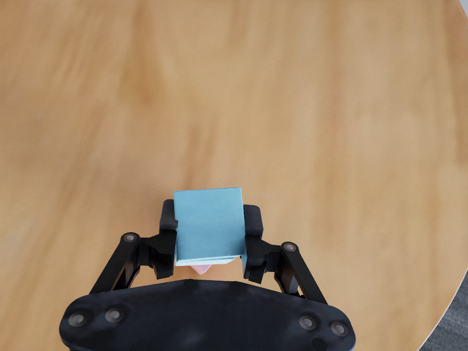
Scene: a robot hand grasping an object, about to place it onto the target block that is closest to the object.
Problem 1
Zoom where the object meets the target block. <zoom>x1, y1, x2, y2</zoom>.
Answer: <zoom>140, 180, 250, 290</zoom>
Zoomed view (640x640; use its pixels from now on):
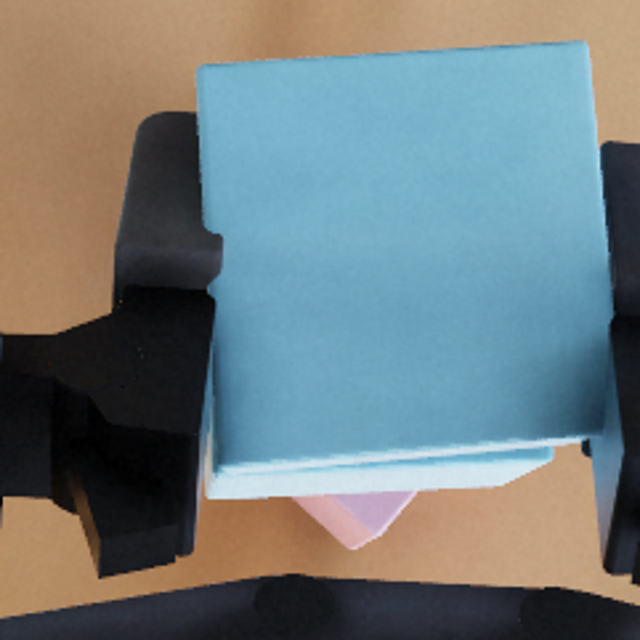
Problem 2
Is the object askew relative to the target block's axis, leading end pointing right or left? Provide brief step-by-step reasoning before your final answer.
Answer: Leading end at [386, 285]
30 mm back along its center line: [409, 246]
If it were straight, that would be at [426, 221]
The difference has a component of 16.8 px left
At about 13.33 px/mm, that's 16.8 / 13.33 = 1.3 mm
Its rear end leans asin(1.3 / 30) = 2° that way, so its leading end points right
Answer: right
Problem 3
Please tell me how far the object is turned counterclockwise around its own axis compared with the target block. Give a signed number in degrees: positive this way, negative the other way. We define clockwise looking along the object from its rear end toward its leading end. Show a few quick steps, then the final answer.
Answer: Across its leading end, its midline runs from [213, 298] to [556, 271]
Matched to the target block, that would run from [213, 292] to [556, 278]
So it's rolled about 2° counterclockwise
Answer: 2
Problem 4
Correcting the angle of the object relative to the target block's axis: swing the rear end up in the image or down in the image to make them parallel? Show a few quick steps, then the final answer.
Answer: Leading end at [386, 285]
30 mm back along its center line: [409, 246]
If it were straight, that would be at [426, 221]
The difference has a component of 25.9 px down in the image
At about 13.26 px/mm, that's 25.9 / 13.26 = 2.0 mm
Its rear end leans asin(2.0 / 30) = 4° that way, so its leading end points up in the image
Answer: up
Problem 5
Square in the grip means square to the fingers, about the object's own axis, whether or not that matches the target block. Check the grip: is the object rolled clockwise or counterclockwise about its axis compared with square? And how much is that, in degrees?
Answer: 8 deg counterclockwise
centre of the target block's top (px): [380, 297]
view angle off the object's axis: 6 deg
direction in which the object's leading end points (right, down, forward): [-0.13, 0.23, 0.96]
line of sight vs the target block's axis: 10 deg
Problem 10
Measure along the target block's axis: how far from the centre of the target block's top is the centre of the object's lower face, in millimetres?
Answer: Unclear when looking along the axis: roughly 0 to 21 mm. A side view would help.
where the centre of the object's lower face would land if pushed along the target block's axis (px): [381, 293]
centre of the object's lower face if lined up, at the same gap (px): [385, 289]
